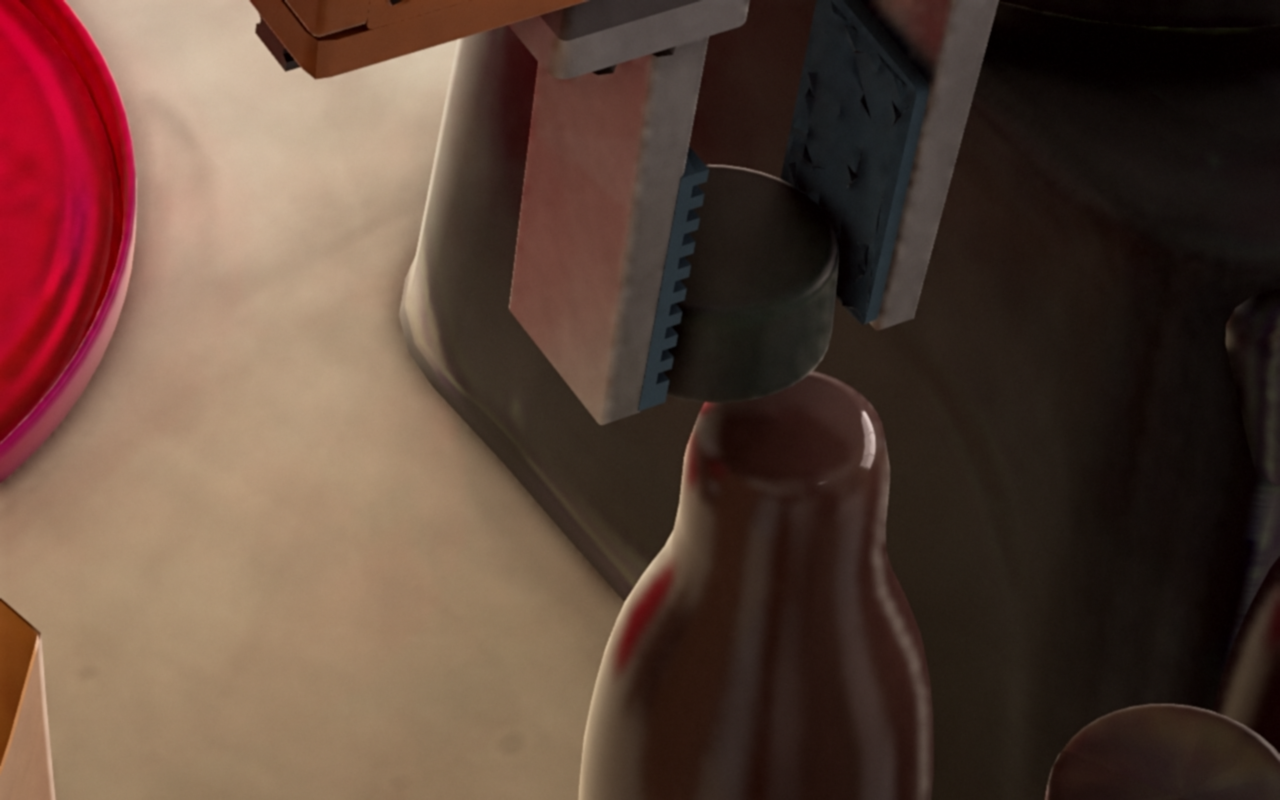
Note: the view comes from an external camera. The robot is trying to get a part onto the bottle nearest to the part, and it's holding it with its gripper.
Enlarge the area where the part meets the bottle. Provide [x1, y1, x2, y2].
[350, 80, 940, 670]
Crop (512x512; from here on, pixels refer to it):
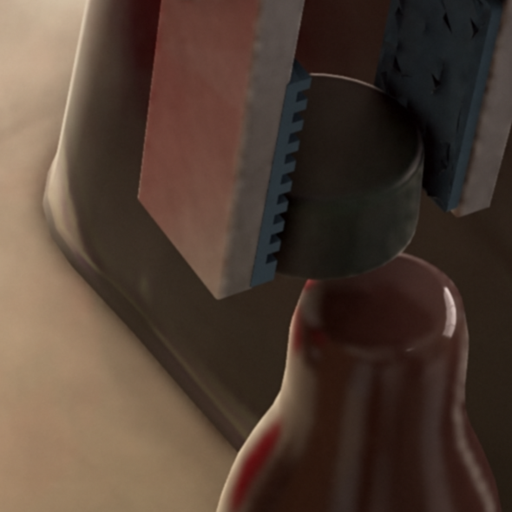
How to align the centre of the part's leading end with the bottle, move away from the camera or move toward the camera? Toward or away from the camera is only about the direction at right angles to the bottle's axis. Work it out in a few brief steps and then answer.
Bottom at (312, 214), bottle at (383, 297)
Gap along the axis ≈ 13.5 mm
Pushed straight on, it lands at (307, 277)
Its miss has a component of 13.1 px away from the camera
Scale that way ≈ 4.7 px/mm
Offset = 13.1 / 4.7 = 2.8 mm
So: Toward
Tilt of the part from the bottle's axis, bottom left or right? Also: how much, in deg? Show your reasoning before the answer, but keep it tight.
Bottom at (312, 214)
10 mm back along its center line: (316, 162)
If it were straight, that would be at (316, 166)
The difference has a component of 0.5 px left
At about 6.77 px/mm, that's 0.5 / 6.77 = 0.1 mm
Its upper end leans asin(0.1 / 10) = 1° that way, so its bottom points right
So: 1° right
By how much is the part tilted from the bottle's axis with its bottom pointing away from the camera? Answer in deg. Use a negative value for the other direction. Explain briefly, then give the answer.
Bottom at (312, 214)
10 mm back along its center line: (316, 162)
If it were straight, that would be at (316, 166)
The difference has a component of 4.1 px away from the camera
At about 4.68 px/mm, that's 4.1 / 4.68 = 0.9 mm
Its upper end leans asin(0.9 / 10) = 5° that way, so its bottom points toward the camera
So: -5
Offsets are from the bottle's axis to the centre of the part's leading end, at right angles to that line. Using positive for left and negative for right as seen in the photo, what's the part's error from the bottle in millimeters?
+11.7 mm
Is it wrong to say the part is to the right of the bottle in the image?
Yes
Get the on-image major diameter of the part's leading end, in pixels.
212
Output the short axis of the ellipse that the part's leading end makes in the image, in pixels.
133
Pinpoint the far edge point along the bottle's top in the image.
(387, 248)
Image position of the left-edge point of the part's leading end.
(207, 205)
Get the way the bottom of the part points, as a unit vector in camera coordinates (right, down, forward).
[-0.05, 0.76, 0.65]
